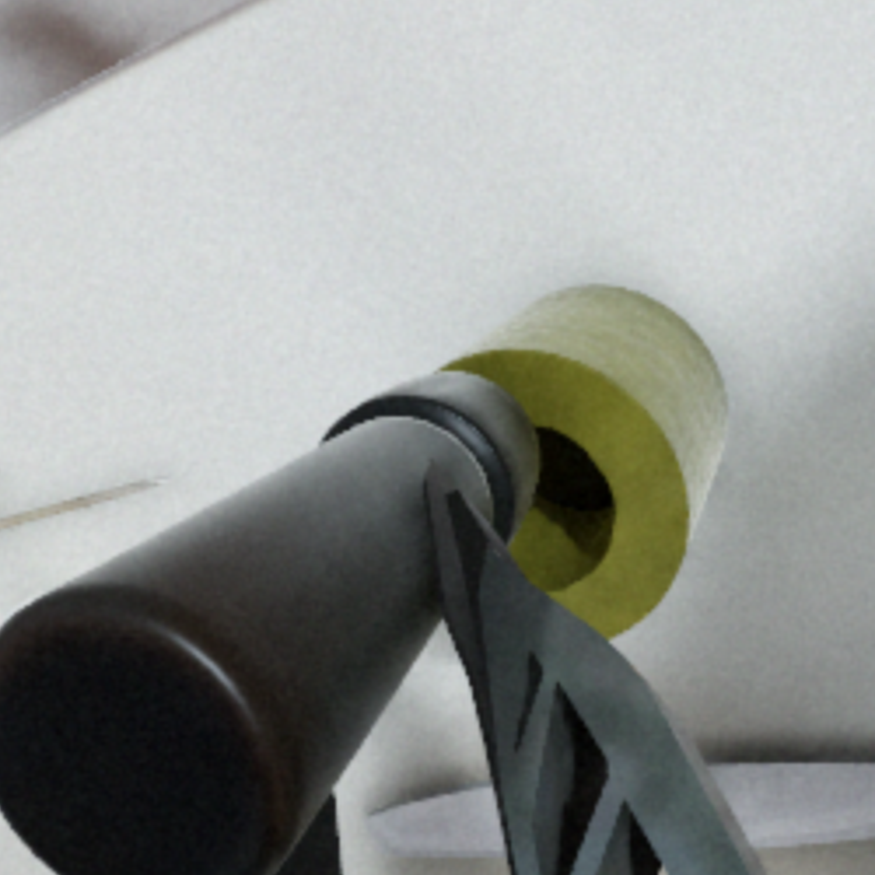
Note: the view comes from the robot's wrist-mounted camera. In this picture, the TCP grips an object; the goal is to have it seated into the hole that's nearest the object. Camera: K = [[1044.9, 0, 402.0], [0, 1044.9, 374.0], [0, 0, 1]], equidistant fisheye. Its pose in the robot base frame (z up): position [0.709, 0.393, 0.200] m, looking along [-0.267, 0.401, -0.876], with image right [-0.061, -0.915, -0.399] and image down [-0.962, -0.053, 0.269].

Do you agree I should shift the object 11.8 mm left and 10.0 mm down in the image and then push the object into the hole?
Not yet. That move goes the wrong way. Swing the object's rear end 9 degrees left and 10 degrees down in the image, pivoting on its leading end. Move the object 11.8 mm right and 10.0 mm down in the image. Then slide it straight in.

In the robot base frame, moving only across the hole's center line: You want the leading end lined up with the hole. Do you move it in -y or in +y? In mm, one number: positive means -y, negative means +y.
11.1

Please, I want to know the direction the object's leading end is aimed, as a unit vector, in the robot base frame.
[-0.17, 0.17, -0.97]

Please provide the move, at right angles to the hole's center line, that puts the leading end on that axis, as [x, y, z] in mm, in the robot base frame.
[-10.8, -11.1, 0.0]

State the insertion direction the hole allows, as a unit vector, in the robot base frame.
[0.00, 0.00, -1.00]

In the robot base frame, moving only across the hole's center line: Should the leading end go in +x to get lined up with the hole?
no

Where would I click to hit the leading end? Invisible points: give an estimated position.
[454, 457]

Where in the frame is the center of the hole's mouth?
[524, 510]

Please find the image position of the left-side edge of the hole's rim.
[438, 495]

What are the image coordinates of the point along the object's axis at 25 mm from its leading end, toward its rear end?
[422, 488]

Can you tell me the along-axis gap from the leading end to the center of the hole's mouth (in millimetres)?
4.9 mm

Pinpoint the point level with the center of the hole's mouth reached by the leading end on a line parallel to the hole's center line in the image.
[464, 448]

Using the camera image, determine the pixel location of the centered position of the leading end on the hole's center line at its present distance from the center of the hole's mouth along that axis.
[516, 520]

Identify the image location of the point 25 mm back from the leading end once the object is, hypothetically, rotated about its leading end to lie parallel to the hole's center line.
[396, 512]
